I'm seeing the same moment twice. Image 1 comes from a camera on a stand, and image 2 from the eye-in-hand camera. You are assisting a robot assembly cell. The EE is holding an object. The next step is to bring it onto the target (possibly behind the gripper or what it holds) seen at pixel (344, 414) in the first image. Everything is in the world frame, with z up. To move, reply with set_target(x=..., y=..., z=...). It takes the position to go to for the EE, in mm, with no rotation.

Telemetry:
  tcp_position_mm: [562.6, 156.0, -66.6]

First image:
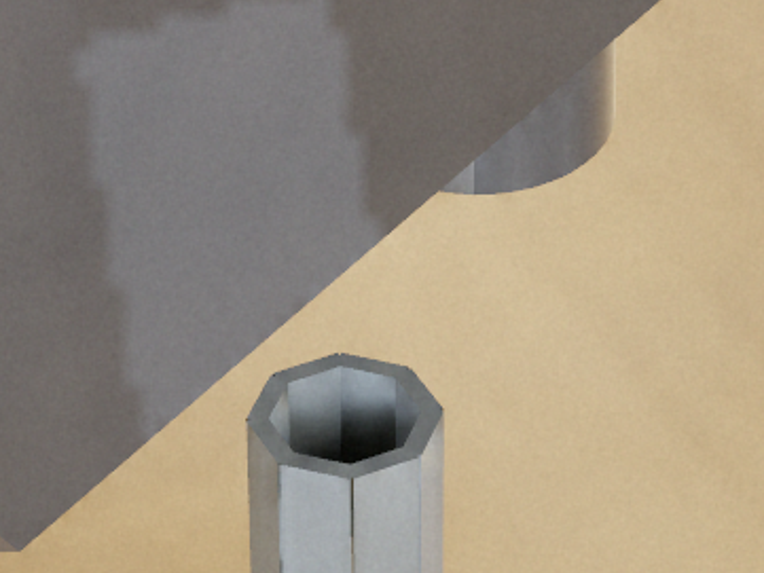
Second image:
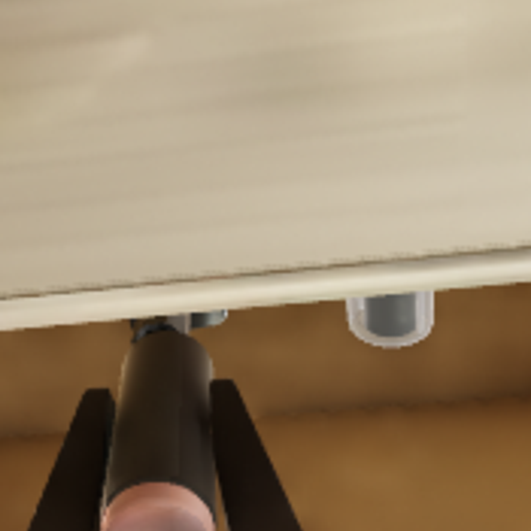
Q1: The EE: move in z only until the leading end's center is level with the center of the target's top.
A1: set_target(x=562.6, y=156.0, z=-91.7)
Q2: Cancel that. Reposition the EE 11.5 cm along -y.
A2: set_target(x=562.6, y=41.0, z=-66.6)
